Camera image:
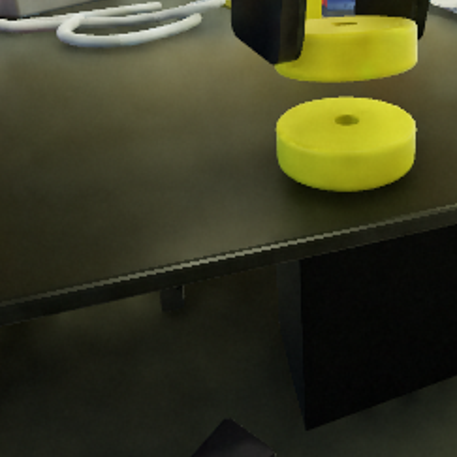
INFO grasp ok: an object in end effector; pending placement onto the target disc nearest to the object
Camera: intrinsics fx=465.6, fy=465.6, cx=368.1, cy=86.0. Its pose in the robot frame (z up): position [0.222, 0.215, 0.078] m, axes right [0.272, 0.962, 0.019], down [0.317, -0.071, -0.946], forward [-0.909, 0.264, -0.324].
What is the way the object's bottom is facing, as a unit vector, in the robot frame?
[0.09, 0.04, -1.00]

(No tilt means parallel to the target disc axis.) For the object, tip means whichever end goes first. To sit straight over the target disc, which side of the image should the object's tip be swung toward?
Left

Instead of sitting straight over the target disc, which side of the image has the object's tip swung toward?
Right

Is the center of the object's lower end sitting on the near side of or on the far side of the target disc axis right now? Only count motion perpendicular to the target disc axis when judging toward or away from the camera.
Far side

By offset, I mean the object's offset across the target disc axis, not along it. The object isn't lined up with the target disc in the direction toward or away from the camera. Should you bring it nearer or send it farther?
Nearer

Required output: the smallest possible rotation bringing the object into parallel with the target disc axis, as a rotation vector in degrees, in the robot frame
[-2, 5, 0]

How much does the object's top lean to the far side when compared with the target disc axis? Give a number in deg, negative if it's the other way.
4

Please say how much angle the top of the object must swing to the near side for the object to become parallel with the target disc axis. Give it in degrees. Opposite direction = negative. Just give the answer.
4

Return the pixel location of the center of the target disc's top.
[346, 119]

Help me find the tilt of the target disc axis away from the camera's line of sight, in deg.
67 deg

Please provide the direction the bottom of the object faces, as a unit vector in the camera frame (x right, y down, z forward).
[0.04, 0.97, 0.25]

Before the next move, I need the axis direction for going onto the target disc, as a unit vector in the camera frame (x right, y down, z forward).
[-0.02, 0.95, 0.32]

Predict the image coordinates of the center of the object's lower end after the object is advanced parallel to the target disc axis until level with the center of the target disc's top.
[346, 115]

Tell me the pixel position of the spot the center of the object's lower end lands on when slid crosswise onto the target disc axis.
[346, 69]
